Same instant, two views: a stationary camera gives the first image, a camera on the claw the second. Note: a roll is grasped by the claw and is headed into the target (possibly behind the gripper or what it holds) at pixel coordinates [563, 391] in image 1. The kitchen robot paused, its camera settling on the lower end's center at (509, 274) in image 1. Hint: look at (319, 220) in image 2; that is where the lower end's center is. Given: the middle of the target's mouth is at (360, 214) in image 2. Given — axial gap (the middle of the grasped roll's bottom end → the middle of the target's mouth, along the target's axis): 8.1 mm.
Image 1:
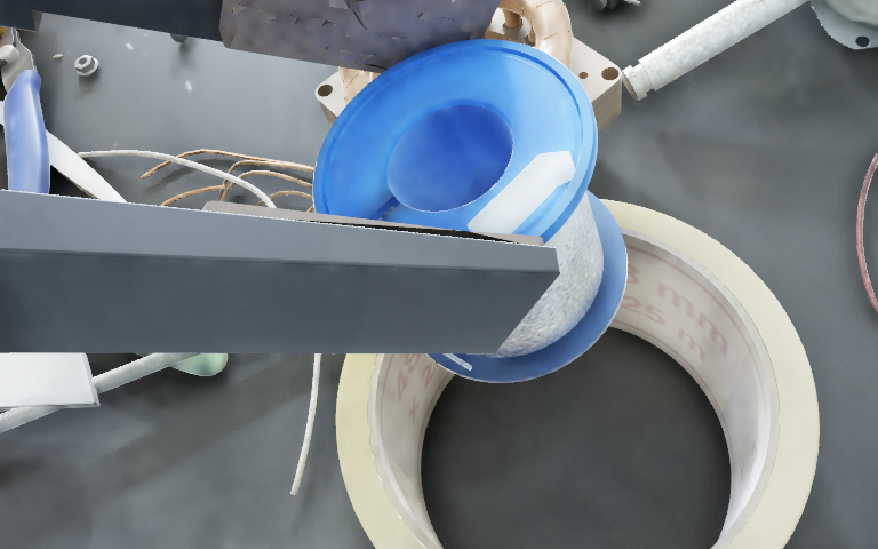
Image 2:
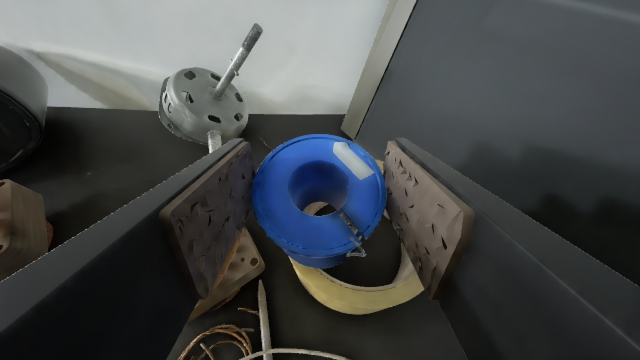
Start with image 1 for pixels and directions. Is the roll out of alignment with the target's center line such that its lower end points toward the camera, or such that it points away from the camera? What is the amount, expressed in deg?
0 degrees
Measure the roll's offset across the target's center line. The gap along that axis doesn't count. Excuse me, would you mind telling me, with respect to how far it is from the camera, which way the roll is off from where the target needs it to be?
Too far from the camera
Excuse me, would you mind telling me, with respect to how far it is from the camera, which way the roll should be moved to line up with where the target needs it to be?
Nearer the camera
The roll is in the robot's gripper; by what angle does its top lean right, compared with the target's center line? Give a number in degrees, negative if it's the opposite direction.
-8
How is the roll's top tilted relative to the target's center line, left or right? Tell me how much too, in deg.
Left, 8 degrees
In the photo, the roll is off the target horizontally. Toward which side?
The left side
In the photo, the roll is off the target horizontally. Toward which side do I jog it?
The right side
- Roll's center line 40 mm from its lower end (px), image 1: (453, 166)
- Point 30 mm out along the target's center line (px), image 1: (555, 328)
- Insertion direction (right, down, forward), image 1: [0.18, 0.49, 0.85]
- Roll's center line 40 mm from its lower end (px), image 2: (318, 190)
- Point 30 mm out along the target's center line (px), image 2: (369, 187)
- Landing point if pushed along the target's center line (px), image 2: (320, 226)
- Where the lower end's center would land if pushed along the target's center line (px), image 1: (513, 291)
